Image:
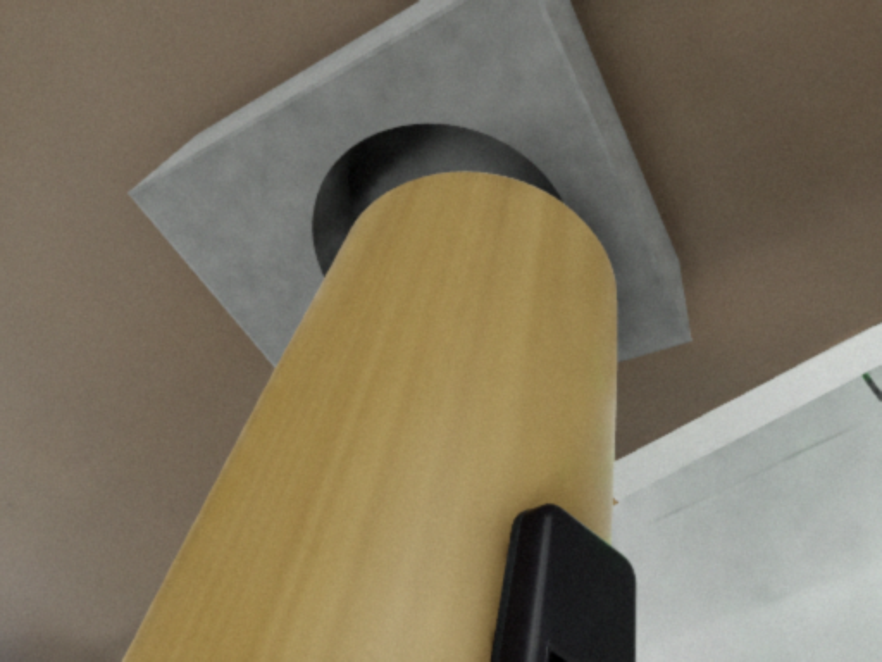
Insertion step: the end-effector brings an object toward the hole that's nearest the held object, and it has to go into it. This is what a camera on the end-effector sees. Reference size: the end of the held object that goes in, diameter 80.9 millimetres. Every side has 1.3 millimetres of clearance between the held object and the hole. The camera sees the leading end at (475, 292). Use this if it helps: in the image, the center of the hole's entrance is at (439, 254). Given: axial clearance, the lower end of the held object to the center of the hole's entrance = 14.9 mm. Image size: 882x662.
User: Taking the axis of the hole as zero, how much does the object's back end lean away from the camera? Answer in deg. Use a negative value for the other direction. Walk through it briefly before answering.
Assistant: Leading end at (475, 292)
50 mm back along its center line: (443, 418)
If it were straight, that would be at (444, 410)
The difference has a component of 8.2 px away from the camera
At about 2.93 px/mm, that's 8.2 / 2.93 = 2.8 mm
Its back end leans asin(2.8 / 50) = 3° that way, so its leading end points toward the camera
Final answer: 3
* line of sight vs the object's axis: 39 degrees
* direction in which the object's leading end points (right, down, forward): [0.19, -0.65, 0.74]
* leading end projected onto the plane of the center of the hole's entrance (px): (482, 265)
